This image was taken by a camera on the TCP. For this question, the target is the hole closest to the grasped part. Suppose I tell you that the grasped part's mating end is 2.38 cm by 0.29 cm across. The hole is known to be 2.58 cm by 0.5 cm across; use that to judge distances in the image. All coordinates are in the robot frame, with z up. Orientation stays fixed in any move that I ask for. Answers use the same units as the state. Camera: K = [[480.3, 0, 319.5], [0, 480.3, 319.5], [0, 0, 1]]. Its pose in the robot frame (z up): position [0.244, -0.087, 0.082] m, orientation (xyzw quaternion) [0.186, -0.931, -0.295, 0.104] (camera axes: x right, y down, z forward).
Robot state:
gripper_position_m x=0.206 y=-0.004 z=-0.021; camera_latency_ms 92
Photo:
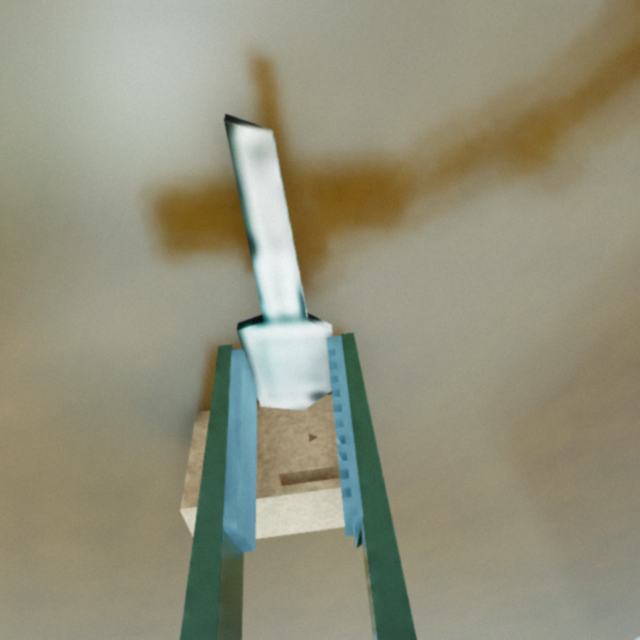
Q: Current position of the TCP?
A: x=0.206 y=-0.004 z=-0.021

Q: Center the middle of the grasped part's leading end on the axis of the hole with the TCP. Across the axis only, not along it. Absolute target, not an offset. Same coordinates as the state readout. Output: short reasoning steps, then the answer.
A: Now at x=0.206 y=-0.004 z=-0.021
Move by x=-0.002 y=-0.001 z=0.003
x: 0.206 - 0.002 = 0.204
y: -0.004 - 0.001 = -0.005
z: -0.021 + 0.003 = -0.018
So: x=0.204 y=-0.005 z=-0.018

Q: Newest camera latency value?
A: 92 ms
